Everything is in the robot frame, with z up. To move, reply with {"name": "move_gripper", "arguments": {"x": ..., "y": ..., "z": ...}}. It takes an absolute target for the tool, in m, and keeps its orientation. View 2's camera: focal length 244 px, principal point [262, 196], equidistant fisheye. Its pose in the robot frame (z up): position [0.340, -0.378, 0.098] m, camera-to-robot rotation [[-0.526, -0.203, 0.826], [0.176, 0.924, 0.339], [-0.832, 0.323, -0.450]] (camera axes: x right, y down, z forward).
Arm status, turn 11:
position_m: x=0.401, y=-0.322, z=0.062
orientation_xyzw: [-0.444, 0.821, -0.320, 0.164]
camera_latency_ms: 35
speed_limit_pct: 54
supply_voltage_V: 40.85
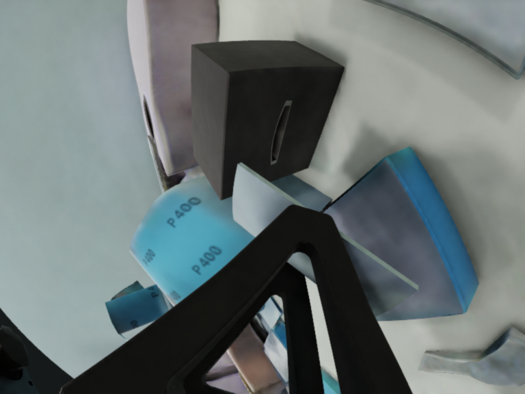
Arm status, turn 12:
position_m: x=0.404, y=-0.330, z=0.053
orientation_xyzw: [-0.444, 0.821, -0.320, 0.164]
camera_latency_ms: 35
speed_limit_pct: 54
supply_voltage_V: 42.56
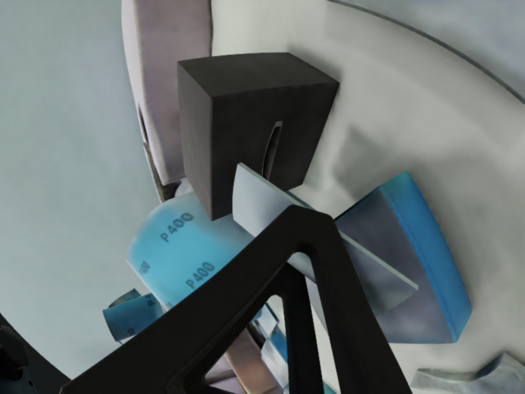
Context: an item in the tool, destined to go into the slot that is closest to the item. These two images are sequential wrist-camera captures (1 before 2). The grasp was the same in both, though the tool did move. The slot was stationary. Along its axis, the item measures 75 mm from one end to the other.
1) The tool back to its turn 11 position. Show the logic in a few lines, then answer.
Now at x=0.404, y=-0.330, z=0.053
Move by x=-0.003, y=0.008, z=0.009
x: 0.404 - 0.003 = 0.401
y: -0.330 + 0.008 = -0.322
z: 0.053 + 0.009 = 0.062
Answer: {"name": "move_gripper", "arguments": {"x": 0.401, "y": -0.322, "z": 0.062}}
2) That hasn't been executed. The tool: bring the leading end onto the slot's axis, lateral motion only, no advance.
{"name": "move_gripper", "arguments": {"x": 0.404, "y": -0.330, "z": 0.026}}
